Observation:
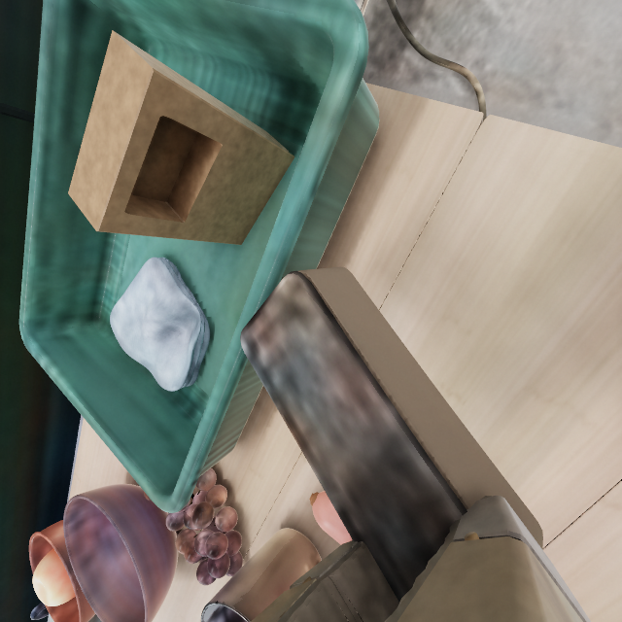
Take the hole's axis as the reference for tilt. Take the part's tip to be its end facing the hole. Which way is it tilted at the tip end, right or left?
right
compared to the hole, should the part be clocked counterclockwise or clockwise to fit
clockwise
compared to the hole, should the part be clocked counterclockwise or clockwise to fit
clockwise
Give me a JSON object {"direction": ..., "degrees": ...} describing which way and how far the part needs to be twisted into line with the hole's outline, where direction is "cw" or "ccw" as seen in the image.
{"direction": "cw", "degrees": 9}
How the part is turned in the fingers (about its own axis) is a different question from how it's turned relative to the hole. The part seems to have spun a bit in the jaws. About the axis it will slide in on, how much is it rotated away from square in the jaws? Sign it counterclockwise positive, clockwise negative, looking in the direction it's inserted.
10°
